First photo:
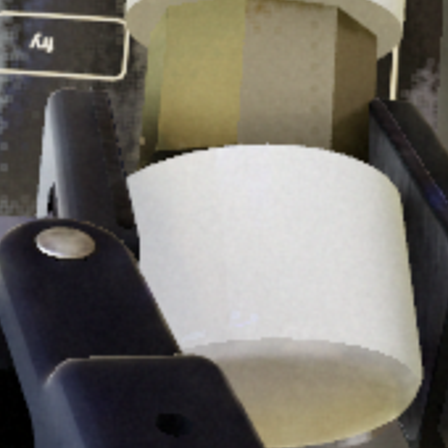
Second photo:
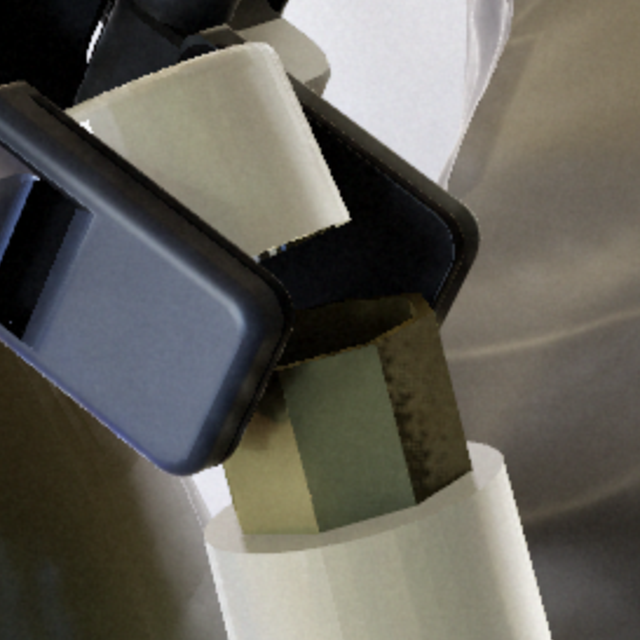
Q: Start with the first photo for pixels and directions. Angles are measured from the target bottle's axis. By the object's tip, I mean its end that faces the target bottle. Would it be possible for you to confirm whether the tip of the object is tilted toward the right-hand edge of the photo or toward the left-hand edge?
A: It is tilted toward the left-hand edge.

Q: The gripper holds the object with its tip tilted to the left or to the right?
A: The tip is tilted to the left.

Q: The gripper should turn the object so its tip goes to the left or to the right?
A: So the tip goes to the right.

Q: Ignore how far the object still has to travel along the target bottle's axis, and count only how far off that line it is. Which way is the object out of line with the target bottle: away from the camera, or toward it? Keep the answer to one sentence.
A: It is out of line toward the camera.

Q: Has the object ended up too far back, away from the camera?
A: No

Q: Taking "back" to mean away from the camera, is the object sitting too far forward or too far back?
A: too far forward

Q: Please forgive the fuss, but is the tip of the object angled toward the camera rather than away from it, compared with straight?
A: No
